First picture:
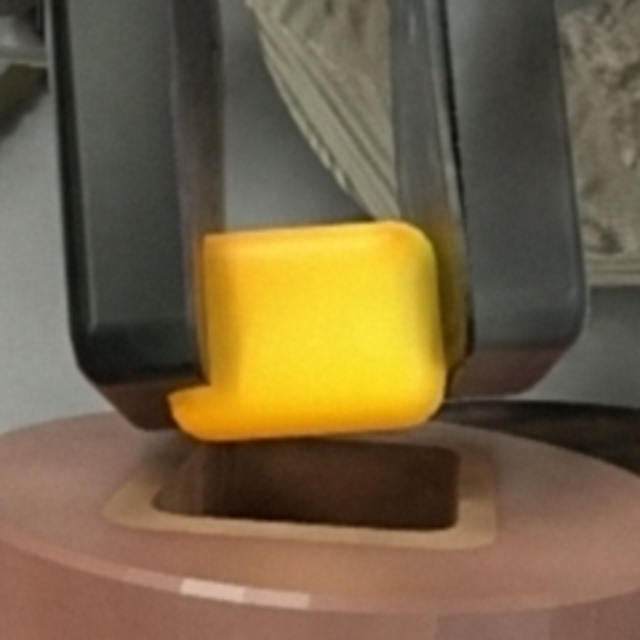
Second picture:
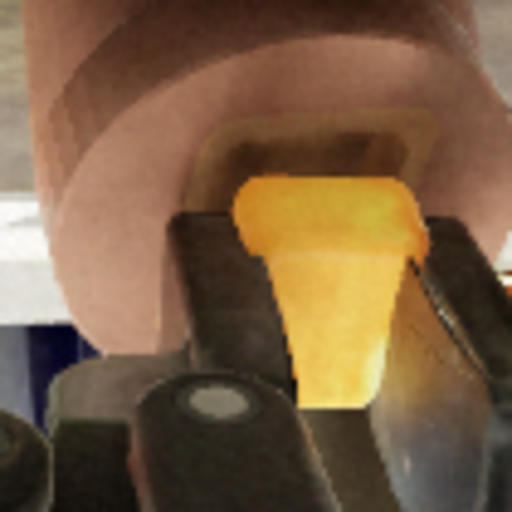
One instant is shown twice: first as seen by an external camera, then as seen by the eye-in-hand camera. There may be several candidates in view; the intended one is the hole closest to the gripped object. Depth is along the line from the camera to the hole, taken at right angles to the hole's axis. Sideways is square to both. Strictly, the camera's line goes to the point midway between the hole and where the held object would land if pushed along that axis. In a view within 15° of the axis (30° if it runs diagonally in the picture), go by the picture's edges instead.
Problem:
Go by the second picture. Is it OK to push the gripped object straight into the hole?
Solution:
Not yet. Tilt the gripped object's tail end 6° right and 8° to the far side, pivoting on its leading end. Then push it straight in.
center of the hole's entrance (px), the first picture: (322, 475)
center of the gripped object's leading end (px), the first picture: (327, 421)
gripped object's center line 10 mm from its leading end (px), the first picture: (315, 266)
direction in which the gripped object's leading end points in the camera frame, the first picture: [0.09, 0.98, 0.17]
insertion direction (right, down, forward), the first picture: [-0.06, 0.96, 0.26]
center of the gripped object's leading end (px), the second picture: (302, 254)
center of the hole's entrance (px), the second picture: (291, 230)
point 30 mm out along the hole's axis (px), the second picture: (384, 470)
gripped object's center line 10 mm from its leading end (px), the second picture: (316, 322)
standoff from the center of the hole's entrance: 4 mm
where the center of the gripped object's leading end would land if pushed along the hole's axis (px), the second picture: (292, 228)
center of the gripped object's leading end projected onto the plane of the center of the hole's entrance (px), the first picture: (323, 475)
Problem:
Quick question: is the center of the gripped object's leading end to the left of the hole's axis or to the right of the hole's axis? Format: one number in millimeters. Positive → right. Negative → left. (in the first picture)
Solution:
0
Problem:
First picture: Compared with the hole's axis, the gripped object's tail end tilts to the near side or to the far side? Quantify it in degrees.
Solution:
far side, 5°
